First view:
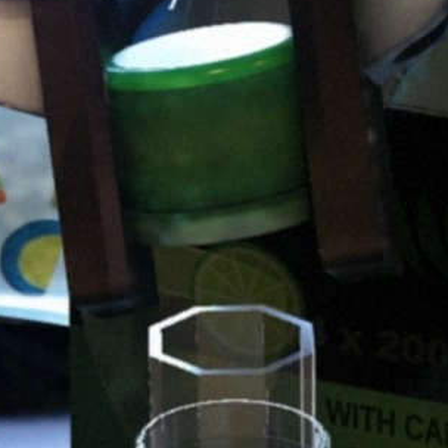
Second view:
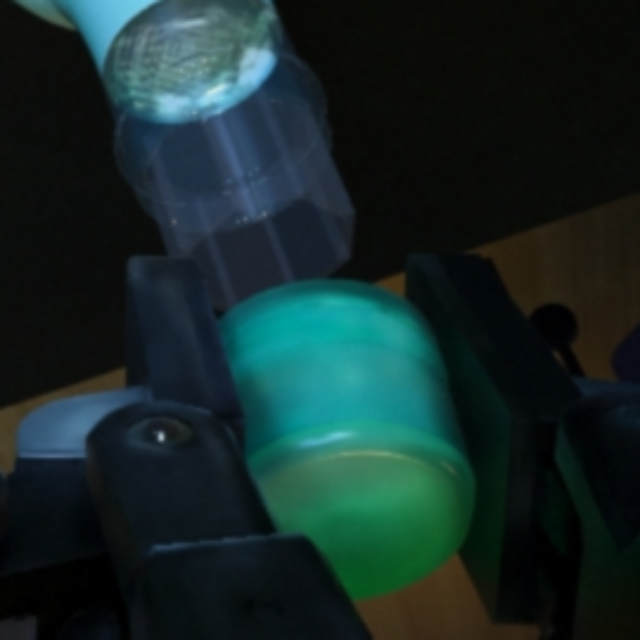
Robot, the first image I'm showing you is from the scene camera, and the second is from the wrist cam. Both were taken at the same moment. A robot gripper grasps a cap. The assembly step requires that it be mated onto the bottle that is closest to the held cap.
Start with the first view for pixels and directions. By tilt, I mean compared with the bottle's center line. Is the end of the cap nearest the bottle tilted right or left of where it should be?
right
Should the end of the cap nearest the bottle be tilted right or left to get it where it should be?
left
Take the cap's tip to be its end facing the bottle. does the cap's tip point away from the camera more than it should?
no
